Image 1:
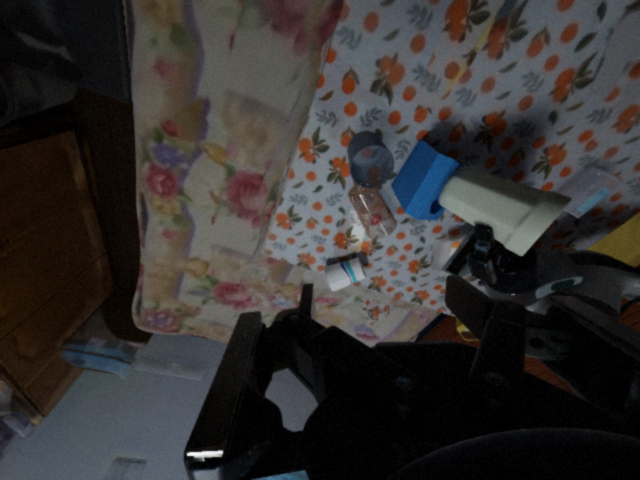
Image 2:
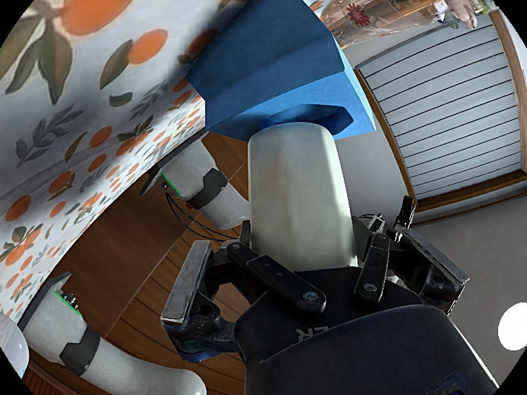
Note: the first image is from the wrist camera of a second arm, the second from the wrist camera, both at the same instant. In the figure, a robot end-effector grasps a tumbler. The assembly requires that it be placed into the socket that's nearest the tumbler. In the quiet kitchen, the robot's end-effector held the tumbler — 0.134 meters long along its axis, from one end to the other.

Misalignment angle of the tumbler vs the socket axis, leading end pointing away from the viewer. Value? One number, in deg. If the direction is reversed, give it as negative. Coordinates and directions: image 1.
0
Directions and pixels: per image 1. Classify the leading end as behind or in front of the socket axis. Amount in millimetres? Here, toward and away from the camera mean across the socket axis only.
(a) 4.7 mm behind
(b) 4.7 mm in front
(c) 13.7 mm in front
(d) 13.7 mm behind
b
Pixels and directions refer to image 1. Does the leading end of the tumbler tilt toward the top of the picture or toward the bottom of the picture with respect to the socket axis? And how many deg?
0 degrees
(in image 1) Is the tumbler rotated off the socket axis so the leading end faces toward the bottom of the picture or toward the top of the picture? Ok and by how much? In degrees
0 degrees
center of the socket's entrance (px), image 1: (443, 195)
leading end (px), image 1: (451, 185)
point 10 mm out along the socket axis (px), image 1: (449, 198)
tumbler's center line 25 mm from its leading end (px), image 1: (465, 192)
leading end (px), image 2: (288, 137)
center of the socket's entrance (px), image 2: (306, 126)
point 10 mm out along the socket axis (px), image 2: (308, 139)
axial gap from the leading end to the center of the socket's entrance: 2.6 mm
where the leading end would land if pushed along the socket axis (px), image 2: (288, 134)
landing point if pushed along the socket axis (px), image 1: (449, 185)
